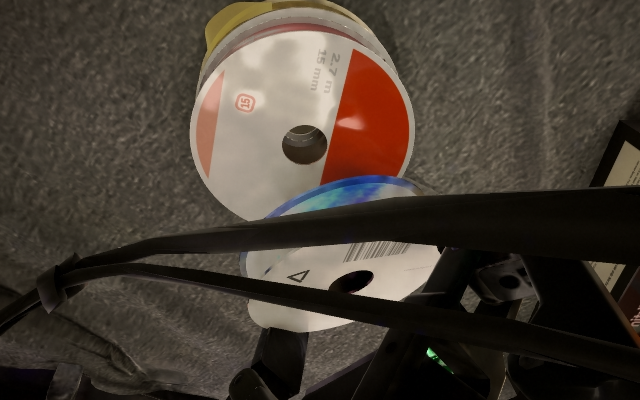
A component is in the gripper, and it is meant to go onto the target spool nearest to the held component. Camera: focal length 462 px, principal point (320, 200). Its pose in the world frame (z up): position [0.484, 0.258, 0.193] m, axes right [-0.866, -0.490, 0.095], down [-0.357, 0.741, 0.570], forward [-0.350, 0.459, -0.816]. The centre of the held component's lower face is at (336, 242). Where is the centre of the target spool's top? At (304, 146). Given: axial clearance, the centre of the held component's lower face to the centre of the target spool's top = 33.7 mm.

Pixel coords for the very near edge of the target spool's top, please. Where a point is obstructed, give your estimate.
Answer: (283, 32)
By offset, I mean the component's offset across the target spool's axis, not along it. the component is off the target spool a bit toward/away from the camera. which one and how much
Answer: away, 29.1 mm
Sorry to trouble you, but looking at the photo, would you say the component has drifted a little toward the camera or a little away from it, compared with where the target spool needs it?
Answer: away
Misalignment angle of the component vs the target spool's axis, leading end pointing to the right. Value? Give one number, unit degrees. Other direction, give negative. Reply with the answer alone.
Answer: -10
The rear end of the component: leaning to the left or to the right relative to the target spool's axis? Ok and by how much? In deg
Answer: right, 10°
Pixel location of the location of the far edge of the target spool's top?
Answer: (320, 232)
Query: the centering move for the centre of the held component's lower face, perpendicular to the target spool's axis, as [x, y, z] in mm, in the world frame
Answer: [23.0, -19.0, 0.0]
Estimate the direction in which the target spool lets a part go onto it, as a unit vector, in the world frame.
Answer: [0.00, 0.00, -1.00]
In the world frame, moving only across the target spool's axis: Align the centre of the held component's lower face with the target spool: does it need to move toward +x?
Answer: yes
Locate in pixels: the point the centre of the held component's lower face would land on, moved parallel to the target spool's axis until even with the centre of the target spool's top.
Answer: (327, 197)
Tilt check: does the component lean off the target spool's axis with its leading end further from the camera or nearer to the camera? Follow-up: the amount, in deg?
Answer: nearer, 19°
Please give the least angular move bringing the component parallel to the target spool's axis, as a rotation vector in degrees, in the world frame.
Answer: [9, 19, 0]
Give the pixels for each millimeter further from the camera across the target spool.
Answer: 2.0
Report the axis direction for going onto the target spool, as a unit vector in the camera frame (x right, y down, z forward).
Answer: [-0.10, -0.57, 0.82]
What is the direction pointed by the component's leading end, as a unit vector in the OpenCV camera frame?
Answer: [-0.30, -0.76, 0.58]
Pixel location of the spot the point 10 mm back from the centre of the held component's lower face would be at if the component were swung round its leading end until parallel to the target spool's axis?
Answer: (339, 258)
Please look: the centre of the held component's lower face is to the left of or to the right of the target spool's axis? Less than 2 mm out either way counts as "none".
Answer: right
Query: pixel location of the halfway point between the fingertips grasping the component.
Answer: (362, 259)
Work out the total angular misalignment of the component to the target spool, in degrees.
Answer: 21°
